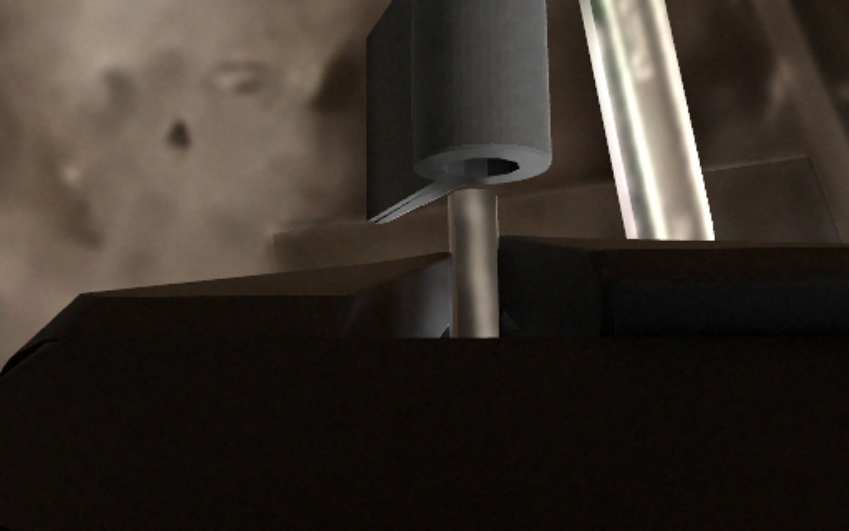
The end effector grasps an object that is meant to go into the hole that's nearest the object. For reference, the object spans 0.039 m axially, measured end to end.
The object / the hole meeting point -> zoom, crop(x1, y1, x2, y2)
crop(340, 120, 590, 370)
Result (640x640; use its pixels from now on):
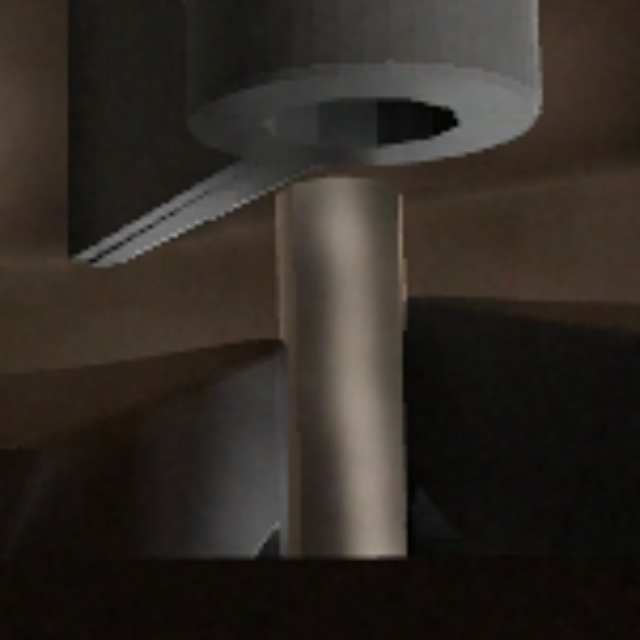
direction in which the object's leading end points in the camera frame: [-0.02, -0.98, 0.22]

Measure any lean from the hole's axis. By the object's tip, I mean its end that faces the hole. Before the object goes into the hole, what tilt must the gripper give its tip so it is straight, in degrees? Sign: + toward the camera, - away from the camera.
+5°

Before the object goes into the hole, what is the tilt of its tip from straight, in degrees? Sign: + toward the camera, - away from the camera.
-5°
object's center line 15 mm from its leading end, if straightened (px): [343, 429]
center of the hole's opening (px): [362, 123]
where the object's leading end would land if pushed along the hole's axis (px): [337, 160]

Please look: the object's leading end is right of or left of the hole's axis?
left

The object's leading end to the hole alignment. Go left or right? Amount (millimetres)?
1.5 mm right
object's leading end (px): [338, 195]

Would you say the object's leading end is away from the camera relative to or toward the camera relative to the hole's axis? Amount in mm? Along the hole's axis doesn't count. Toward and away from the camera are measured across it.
8.6 mm away

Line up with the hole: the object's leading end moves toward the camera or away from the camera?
toward
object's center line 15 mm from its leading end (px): [345, 426]
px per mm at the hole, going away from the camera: 4.4
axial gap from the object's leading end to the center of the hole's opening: 2.3 mm
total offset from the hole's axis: 8.7 mm
